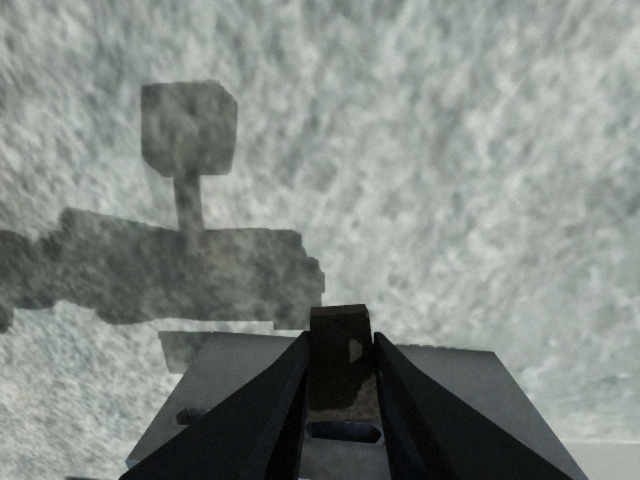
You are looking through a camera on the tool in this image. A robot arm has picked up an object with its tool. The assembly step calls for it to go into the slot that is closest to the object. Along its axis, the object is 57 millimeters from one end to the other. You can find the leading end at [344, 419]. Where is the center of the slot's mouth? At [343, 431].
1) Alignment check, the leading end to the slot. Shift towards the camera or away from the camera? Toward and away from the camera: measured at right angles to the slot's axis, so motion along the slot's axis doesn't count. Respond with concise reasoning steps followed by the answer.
Leading end at [344, 419], slot at [343, 431]
Gap along the axis ≈ 7.6 mm
Pushed straight in, it lands at [343, 429]
Its miss has a component of 1.6 px away from the camera
Scale that way ≈ 2.23 px/mm
Offset = 1.6 / 2.23 = 0.7 mm
Final answer: Towards

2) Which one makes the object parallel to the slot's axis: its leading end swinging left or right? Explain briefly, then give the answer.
Leading end at [344, 419]
50 mm back along its center line: [340, 322]
If it were straight, that would be at [352, 335]
The difference has a component of 13.4 px left
At about 2.44 px/mm, that's 13.4 / 2.44 = 5.5 mm
Its rear end leans asin(5.5 / 50) = 6° that way, so its leading end points right
Final answer: Left

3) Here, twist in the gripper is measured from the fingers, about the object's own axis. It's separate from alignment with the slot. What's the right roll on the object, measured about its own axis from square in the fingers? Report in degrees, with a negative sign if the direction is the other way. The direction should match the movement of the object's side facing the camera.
5

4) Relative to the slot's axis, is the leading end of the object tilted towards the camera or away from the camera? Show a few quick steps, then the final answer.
If it were straight, the object would be seen about 33° from end-on
It's seen about 42° from end-on
Its rear end leans 42 - 33 = 9° away from the camera, so its leading end points towards the camera
Final answer: Towards

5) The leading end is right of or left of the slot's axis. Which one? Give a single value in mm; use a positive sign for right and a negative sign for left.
0.3
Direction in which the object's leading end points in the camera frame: [0.06, 0.98, 0.20]
